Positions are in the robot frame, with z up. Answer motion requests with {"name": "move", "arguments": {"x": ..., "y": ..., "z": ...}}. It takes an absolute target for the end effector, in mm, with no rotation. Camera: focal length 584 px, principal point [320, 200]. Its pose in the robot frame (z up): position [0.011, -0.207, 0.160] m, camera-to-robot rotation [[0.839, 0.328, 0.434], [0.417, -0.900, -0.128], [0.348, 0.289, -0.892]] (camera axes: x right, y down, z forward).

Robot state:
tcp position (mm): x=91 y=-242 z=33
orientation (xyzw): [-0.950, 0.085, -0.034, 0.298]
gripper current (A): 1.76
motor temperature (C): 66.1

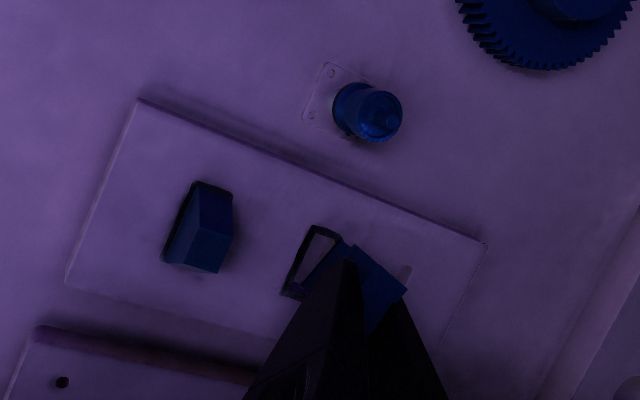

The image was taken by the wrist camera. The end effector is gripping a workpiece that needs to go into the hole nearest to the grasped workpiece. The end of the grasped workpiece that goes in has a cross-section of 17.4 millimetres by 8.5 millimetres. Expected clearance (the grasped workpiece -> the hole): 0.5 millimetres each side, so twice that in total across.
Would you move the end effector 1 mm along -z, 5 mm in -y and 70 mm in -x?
{"name": "move", "arguments": {"x": 21, "y": -247, "z": 32}}
